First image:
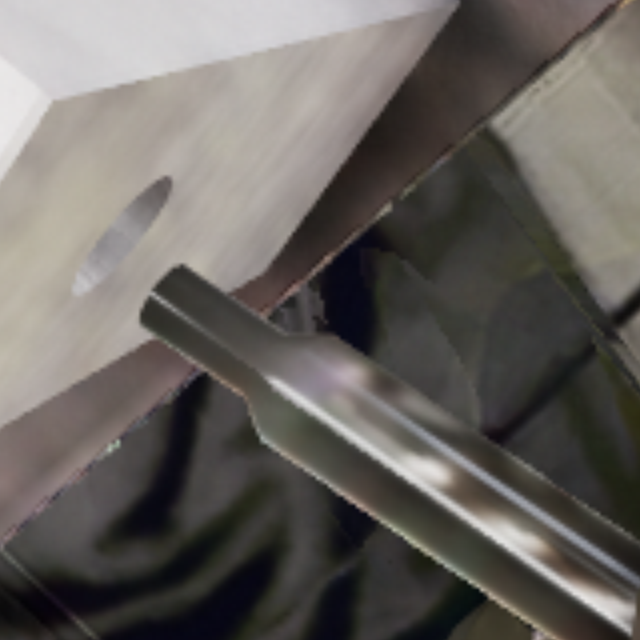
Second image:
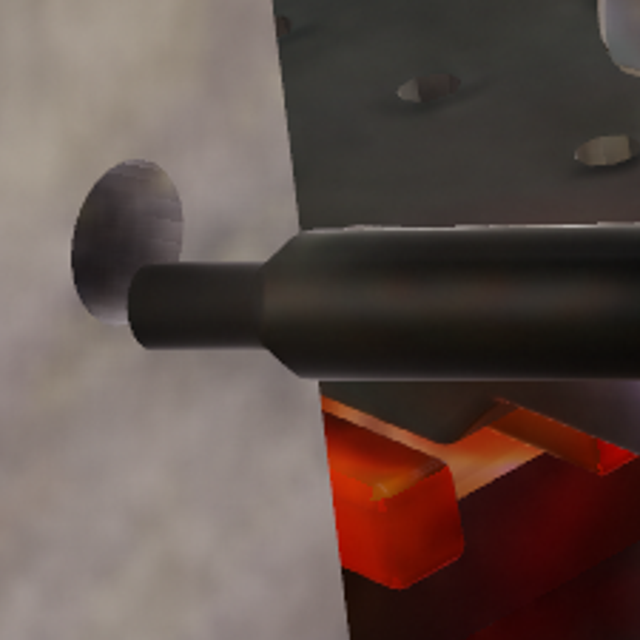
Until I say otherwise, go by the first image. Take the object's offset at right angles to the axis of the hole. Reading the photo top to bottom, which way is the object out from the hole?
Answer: Toward the bottom
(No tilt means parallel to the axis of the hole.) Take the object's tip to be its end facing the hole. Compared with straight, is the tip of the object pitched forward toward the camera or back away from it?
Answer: The tip is pitched back away from the camera.
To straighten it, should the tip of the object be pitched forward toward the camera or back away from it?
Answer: The tip should be pitched forward toward the camera.
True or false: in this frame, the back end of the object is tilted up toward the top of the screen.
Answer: True
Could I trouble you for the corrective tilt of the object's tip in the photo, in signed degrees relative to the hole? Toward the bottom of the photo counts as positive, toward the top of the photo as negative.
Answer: -4°
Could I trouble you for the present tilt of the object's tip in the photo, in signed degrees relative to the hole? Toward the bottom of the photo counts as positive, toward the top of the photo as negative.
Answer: +4°
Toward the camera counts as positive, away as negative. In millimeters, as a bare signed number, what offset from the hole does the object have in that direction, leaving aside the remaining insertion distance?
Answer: -4
